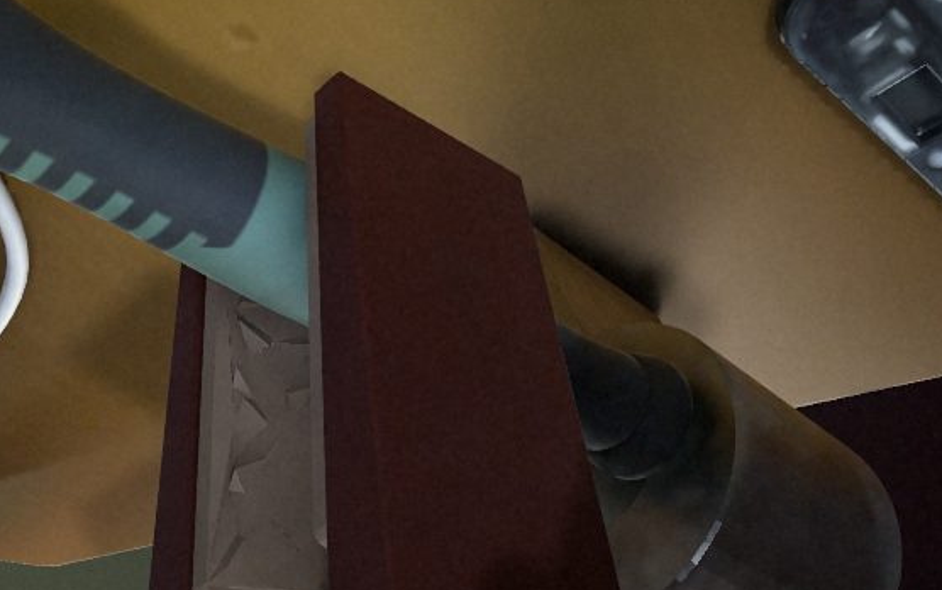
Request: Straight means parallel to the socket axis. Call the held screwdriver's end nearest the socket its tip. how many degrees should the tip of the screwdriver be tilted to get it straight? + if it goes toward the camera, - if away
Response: +4°
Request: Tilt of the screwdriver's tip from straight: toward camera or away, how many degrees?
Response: Away, 4°
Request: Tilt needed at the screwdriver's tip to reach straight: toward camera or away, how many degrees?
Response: Toward, 4°
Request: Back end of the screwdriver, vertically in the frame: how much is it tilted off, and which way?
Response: 3°, down
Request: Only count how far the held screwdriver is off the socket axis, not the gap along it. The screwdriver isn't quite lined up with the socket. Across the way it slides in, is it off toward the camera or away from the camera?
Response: toward
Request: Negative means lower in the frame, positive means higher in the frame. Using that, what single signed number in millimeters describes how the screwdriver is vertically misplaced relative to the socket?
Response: +7.6 mm
